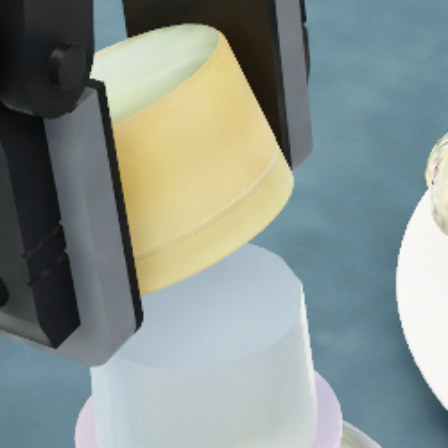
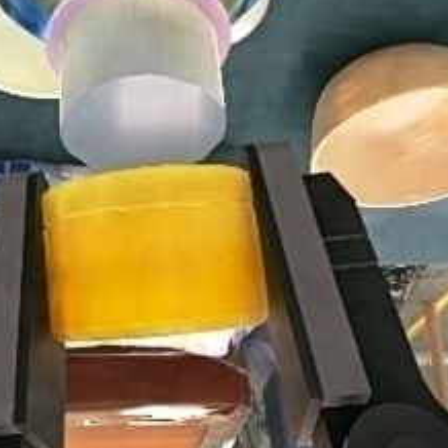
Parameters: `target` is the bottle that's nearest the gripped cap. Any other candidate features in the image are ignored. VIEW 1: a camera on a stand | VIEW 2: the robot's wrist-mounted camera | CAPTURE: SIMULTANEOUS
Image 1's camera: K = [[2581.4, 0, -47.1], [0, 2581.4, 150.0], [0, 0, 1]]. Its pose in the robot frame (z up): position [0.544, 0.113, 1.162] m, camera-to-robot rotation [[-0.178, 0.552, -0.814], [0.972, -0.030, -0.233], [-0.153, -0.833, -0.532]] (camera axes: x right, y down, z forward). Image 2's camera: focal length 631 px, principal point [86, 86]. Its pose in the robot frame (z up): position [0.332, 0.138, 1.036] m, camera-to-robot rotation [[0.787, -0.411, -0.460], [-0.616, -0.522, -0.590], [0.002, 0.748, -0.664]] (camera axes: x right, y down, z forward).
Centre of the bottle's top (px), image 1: [194, 301]
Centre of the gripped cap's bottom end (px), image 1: [174, 233]
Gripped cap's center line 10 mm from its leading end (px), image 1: [139, 164]
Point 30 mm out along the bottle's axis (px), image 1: [168, 96]
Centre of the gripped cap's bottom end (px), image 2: [144, 187]
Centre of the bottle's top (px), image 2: [142, 131]
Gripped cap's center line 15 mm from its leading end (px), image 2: [156, 287]
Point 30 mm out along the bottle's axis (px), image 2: [156, 312]
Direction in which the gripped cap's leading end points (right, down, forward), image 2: [-0.09, -0.94, 0.33]
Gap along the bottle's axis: 9.4 mm
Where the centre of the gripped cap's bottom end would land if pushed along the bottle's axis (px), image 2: [141, 138]
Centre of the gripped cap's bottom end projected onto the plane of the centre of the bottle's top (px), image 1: [182, 295]
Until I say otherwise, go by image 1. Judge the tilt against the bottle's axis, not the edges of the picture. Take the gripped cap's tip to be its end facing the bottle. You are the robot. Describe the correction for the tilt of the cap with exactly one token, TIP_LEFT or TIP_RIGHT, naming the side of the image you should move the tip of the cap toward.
TIP_LEFT
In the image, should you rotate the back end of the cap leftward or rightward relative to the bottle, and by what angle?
Rightward, 18°
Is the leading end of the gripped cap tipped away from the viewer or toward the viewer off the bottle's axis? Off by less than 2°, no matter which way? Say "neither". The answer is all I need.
Toward
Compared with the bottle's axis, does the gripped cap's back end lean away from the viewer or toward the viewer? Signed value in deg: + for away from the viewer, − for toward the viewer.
+14
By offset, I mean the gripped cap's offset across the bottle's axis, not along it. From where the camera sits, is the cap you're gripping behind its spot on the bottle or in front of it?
Behind
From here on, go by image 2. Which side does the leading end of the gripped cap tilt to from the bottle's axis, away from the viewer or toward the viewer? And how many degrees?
Toward, 23°
